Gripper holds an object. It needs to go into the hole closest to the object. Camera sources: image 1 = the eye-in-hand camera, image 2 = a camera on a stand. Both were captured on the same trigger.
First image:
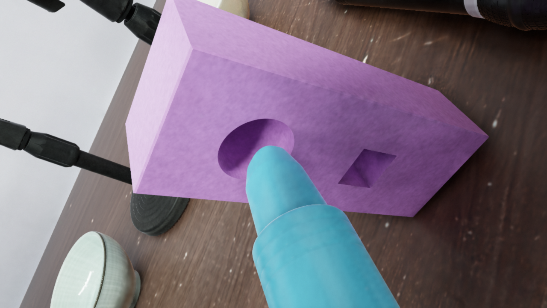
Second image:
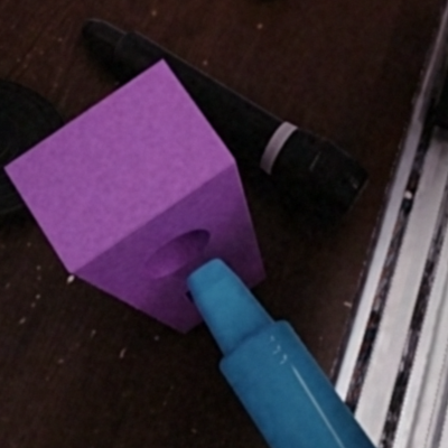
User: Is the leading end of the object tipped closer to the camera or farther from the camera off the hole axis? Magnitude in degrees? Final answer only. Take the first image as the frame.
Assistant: farther, 0.8°
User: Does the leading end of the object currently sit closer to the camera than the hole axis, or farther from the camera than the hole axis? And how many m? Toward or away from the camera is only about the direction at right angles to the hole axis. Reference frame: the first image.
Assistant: closer, 0.0062 m
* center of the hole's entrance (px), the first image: (256, 150)
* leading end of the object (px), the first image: (266, 161)
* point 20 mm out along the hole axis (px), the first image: (272, 185)
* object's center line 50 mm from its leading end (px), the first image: (317, 277)
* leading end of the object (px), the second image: (203, 270)
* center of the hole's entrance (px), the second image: (176, 254)
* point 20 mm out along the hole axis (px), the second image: (202, 294)
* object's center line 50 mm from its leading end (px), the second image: (273, 374)
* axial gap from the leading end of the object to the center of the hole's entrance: 0.0130 m
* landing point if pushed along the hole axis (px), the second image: (186, 245)
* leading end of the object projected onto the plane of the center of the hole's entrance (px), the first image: (256, 139)
